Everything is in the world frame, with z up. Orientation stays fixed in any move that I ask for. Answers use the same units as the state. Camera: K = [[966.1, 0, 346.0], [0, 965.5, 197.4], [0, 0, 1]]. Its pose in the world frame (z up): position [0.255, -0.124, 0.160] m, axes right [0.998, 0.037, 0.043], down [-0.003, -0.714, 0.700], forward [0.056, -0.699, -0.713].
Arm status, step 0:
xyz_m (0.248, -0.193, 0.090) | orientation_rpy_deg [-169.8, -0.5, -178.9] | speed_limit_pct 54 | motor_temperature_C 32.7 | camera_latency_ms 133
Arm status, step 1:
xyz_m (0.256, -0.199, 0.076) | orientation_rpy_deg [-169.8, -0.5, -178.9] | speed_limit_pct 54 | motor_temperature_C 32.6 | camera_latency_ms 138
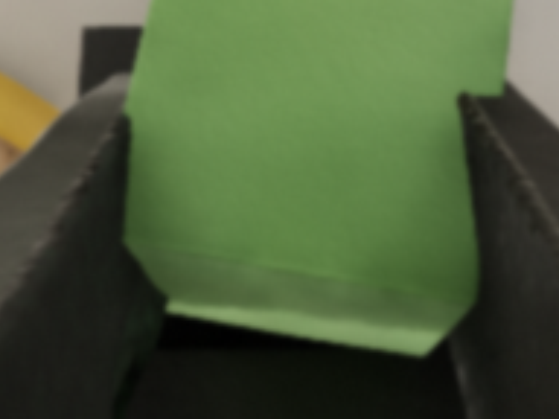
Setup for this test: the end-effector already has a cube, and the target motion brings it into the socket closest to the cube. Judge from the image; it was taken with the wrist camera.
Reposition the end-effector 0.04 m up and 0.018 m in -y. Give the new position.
(0.256, -0.217, 0.116)
